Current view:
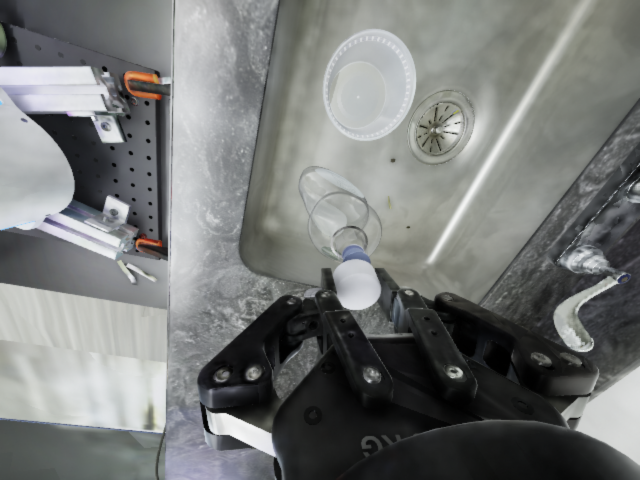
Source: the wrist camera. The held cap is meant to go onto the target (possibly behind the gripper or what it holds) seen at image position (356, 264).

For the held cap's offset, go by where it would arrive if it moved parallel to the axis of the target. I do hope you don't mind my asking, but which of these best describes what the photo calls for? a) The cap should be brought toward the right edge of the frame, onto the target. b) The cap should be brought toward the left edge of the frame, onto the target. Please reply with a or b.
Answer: a
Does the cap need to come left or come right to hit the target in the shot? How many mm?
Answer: Right, 4.9 mm
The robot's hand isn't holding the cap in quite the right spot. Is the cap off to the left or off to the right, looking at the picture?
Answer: It's off to the left.
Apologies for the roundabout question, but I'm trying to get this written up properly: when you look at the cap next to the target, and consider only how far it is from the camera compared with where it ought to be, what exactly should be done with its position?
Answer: Move it closer to the camera
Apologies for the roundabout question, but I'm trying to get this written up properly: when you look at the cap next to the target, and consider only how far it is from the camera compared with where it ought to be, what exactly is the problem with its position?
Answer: It's too far from the camera
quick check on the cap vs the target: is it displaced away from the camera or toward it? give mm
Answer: away from the camera, 9.1 mm
